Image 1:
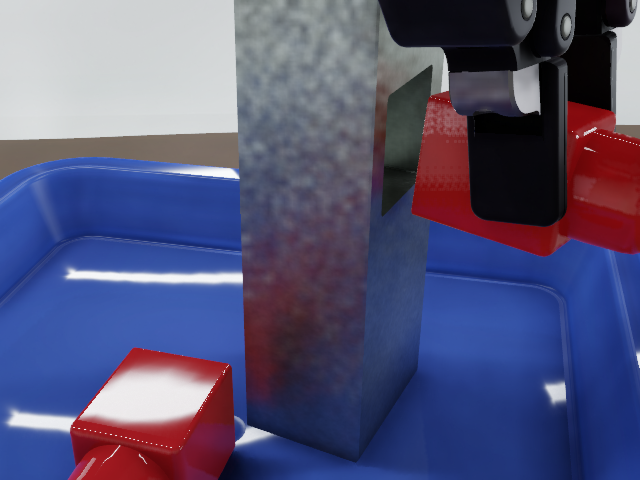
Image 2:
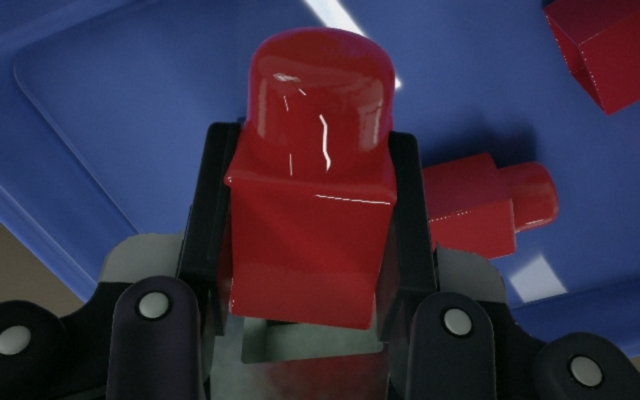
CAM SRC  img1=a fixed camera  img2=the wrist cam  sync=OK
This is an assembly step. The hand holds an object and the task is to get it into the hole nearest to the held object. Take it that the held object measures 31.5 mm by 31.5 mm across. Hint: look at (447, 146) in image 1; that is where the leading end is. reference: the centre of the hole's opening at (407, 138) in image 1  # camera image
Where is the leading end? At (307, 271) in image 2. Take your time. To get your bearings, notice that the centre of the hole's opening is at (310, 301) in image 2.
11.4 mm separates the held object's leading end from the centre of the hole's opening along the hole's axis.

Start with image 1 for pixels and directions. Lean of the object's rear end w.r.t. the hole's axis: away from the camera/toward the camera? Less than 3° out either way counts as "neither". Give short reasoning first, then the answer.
Leading end at (447, 146)
30 mm back along its center line: (554, 175)
If it were straight, that would be at (561, 166)
The difference has a component of 2.6 px toward the camera
At about 0.58 px/mm, that's 2.6 / 0.58 = 4.5 mm
Its rear end leans asin(4.5 / 30) = 9° that way, so its leading end points away from the camera
Final answer: toward
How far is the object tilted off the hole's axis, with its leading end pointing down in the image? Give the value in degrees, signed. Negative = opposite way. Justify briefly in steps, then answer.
Leading end at (447, 146)
30 mm back along its center line: (554, 175)
If it were straight, that would be at (561, 166)
The difference has a component of 9.7 px down in the image
At about 4.04 px/mm, that's 9.7 / 4.04 = 2.4 mm
Its rear end leans asin(2.4 / 30) = 5° that way, so its leading end points up in the image
Final answer: -5
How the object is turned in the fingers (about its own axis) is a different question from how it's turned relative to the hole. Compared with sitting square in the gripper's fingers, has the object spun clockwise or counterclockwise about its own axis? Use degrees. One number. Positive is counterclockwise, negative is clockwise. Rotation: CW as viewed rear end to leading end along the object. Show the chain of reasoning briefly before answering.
Across its leading end, its midline runs from (438, 201) to (457, 87)
Square in the fingers, that would run from (440, 200) to (454, 88)
So it's rolled about 5° clockwise
Final answer: -5
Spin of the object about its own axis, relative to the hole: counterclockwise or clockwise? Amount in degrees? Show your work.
Across its leading end, its midline runs from (438, 201) to (457, 87)
Matched to the hole, that would run from (441, 199) to (453, 88)
So it's rolled about 7° clockwise
Final answer: clockwise, 7°
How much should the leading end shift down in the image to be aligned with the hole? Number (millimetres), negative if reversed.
0.0
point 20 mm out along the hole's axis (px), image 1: (479, 151)
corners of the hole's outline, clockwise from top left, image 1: (387, 96), (433, 63), (424, 174), (381, 218)
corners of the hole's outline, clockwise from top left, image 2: (249, 259), (368, 248), (384, 351), (240, 364)
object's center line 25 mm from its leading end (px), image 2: (313, 189)
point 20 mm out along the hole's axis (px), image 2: (300, 246)
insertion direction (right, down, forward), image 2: [0.10, 0.76, 0.64]
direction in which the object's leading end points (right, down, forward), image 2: [-0.07, 0.78, 0.63]
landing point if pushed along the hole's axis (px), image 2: (312, 301)
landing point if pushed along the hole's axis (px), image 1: (407, 138)
